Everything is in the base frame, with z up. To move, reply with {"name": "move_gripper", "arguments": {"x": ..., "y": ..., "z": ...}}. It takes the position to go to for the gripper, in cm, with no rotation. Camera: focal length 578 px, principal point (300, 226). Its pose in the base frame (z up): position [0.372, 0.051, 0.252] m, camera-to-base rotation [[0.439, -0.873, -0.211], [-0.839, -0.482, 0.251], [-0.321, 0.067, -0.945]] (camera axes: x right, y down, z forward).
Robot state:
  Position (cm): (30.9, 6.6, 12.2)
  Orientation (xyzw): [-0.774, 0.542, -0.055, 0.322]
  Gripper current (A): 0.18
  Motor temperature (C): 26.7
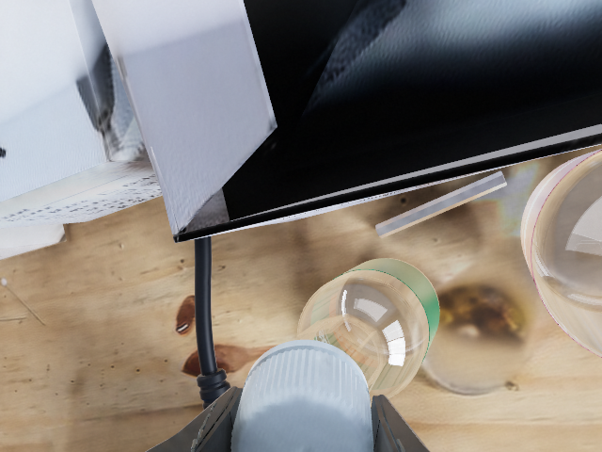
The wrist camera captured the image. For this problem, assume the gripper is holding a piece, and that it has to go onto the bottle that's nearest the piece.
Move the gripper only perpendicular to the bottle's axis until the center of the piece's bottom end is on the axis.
{"name": "move_gripper", "arguments": {"x": 30.9, "y": 6.6, "z": 12.2}}

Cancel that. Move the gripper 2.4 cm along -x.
{"name": "move_gripper", "arguments": {"x": 28.5, "y": 6.6, "z": 12.2}}
